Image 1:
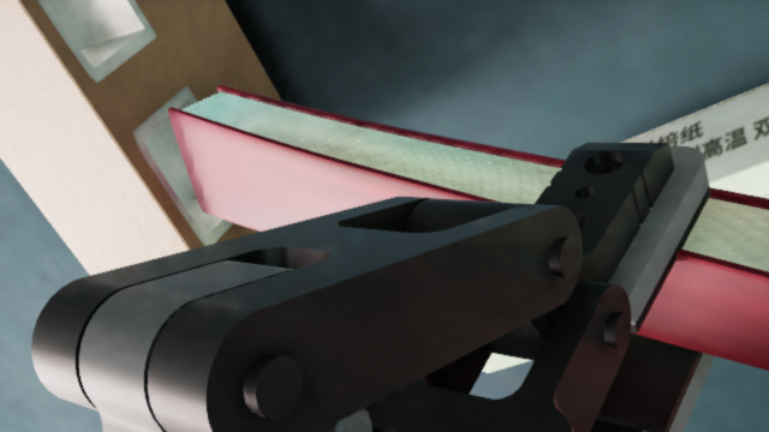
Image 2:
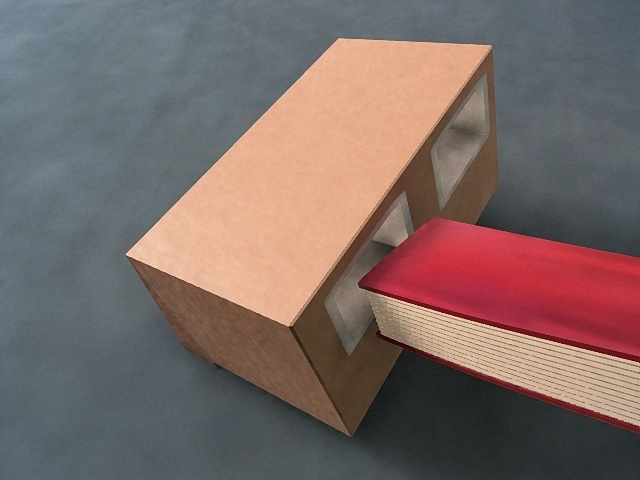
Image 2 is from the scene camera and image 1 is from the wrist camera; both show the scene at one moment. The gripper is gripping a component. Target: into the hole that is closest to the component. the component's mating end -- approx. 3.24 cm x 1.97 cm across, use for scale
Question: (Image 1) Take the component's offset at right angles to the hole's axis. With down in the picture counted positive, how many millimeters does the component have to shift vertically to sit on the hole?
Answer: 4.9 mm

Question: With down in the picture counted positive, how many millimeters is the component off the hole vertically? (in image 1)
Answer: -4.9 mm

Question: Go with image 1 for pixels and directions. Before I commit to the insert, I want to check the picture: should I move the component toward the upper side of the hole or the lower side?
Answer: Move it toward the lower side in the picture.

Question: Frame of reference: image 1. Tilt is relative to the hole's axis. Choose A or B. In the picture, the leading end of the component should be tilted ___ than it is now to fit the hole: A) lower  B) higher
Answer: A

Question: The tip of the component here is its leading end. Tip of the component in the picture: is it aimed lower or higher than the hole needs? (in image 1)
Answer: higher

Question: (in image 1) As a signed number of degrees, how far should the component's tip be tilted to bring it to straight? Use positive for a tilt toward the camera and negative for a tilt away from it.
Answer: +9°

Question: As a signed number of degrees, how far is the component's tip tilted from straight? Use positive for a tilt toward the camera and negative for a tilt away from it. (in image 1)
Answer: -9°

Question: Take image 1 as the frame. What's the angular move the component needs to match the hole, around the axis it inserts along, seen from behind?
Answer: 11 degrees counterclockwise

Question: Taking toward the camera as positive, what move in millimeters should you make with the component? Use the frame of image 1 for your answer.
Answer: 1.1 mm
